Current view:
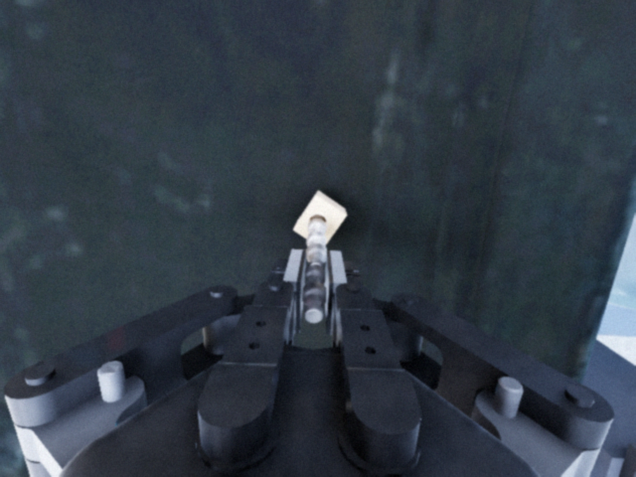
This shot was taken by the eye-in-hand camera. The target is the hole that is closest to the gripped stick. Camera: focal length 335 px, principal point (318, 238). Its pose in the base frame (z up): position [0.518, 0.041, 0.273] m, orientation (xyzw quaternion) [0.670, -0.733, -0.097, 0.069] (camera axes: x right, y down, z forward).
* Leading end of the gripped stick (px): (317, 226)
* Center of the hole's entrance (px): (317, 224)
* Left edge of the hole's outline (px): (307, 224)
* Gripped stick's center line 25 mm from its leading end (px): (316, 247)
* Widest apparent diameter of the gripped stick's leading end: 18 px
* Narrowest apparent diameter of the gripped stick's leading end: 16 px
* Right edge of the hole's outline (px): (327, 224)
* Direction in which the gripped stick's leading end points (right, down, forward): [0.02, -0.48, 0.88]
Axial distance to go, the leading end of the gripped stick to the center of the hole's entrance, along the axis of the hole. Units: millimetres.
Can't tell exactly when looking along the axis: about 0 to 9 mm. A side view would help.
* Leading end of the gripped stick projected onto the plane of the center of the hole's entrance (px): (317, 225)
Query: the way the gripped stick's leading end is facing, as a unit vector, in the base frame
[0.26, -0.01, -0.97]
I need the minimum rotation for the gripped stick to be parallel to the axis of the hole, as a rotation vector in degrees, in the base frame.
[1, 15, 0]
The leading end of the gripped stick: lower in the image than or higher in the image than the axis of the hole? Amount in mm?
1 mm lower
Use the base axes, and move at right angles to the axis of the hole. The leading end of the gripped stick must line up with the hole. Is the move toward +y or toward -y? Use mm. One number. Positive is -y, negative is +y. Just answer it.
0
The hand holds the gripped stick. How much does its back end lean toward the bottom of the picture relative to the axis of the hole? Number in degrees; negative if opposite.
15
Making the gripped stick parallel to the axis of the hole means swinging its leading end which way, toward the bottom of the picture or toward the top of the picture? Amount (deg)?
15° down
